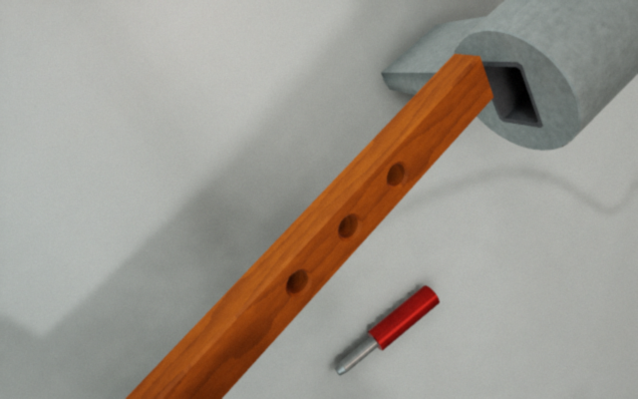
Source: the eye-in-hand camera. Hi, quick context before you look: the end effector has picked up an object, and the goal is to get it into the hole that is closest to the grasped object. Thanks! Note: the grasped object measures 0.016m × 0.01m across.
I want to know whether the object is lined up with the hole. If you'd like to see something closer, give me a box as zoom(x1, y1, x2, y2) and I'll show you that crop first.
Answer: zoom(310, 0, 550, 240)
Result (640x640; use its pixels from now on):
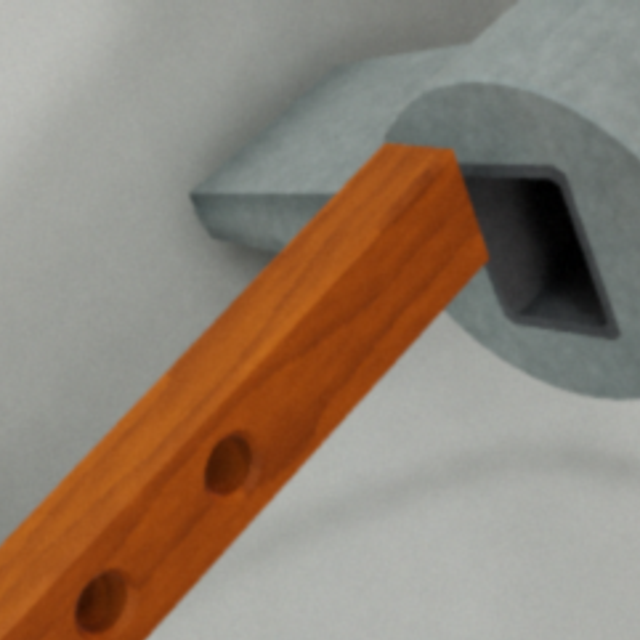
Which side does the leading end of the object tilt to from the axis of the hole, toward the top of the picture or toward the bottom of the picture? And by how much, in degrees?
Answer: up, 4°
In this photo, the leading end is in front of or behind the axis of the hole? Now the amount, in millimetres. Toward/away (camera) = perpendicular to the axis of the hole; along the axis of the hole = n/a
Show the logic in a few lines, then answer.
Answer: Leading end at [439, 199], hole at [532, 251]
Gap along the axis ≈ 8.4 mm
Pushed straight in, it lands at [488, 154]
Its miss has a component of 37.0 px toward the viewer
Scale that way ≈ 5.43 px/mm
Offset = 37.0 / 5.43 = 6.8 mm
Answer: in front, 6.8 mm
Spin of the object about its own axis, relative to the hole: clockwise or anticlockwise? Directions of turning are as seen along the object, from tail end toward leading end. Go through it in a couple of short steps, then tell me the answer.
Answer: Across its leading end, its midline runs from [419, 141] to [458, 253]
Matched to the hole, that would run from [412, 141] to [465, 253]
So it's rolled about 7° clockwise
Answer: clockwise
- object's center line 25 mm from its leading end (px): [301, 347]
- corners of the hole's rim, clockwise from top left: [455, 175], [557, 179], [610, 328], [510, 313]
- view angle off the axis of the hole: 55°
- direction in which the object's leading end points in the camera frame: [0.68, -0.71, 0.21]
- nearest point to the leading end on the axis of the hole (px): [485, 295]
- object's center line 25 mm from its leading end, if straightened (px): [288, 337]
